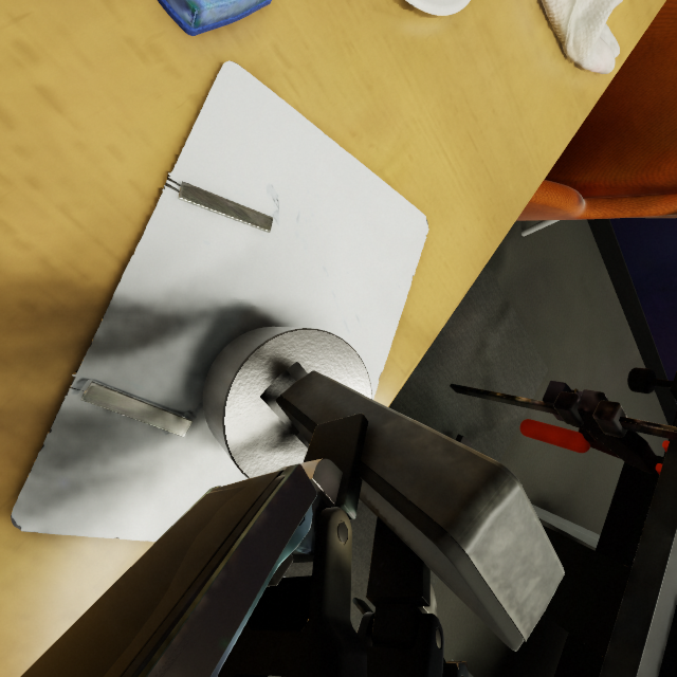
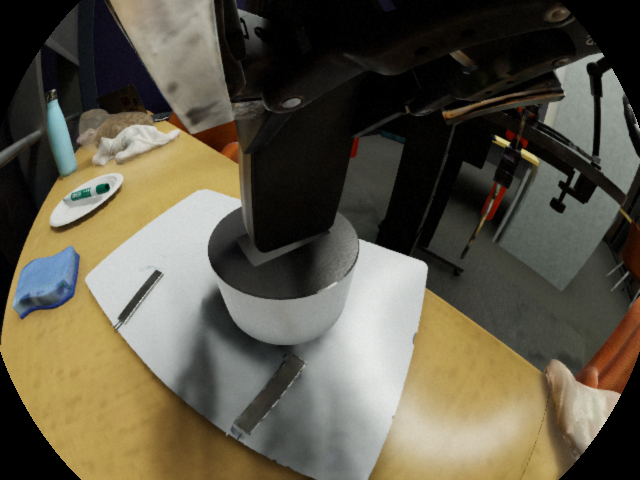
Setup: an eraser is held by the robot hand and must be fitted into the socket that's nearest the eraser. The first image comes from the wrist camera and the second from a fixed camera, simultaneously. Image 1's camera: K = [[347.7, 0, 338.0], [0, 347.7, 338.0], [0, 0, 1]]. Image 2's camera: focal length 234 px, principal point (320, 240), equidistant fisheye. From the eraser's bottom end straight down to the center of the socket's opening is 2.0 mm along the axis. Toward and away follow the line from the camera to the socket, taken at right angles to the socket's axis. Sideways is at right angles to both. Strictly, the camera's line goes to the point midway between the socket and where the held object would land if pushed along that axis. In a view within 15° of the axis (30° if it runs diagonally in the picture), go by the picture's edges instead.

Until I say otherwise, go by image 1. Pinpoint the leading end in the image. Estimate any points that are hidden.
(314, 414)
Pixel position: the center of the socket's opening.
(307, 410)
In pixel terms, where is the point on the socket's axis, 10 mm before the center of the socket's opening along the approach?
(315, 414)
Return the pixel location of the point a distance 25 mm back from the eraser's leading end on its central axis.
(334, 429)
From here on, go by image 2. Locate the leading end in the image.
(288, 228)
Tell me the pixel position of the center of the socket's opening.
(283, 235)
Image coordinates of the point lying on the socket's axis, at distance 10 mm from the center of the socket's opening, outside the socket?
(282, 222)
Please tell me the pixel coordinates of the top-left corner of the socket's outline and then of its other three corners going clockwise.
(233, 238), (305, 211), (331, 232), (254, 267)
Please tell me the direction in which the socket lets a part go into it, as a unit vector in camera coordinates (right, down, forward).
[-0.08, 0.76, 0.65]
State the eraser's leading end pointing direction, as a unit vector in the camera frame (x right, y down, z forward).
[-0.14, 0.71, 0.69]
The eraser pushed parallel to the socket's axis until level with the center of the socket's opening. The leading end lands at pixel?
(288, 231)
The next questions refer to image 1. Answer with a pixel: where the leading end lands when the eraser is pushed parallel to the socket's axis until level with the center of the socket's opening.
(313, 413)
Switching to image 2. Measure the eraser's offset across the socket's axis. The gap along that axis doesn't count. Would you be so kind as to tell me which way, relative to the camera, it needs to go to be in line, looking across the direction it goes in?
Toward the camera
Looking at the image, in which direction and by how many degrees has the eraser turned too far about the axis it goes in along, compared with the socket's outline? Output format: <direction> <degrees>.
clockwise 4
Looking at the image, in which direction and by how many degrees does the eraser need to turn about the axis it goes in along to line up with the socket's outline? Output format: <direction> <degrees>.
counterclockwise 4
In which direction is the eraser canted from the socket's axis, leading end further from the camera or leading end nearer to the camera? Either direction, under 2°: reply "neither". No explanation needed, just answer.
further
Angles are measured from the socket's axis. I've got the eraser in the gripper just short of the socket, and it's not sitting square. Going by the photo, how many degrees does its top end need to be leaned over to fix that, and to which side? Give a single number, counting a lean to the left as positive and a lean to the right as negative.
3°
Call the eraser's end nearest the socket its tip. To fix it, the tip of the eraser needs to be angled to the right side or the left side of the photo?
It needs to be angled to the right side.
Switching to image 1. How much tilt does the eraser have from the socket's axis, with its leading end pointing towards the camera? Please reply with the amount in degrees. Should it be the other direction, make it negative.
-1
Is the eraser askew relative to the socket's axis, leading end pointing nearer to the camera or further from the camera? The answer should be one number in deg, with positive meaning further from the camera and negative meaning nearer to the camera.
1
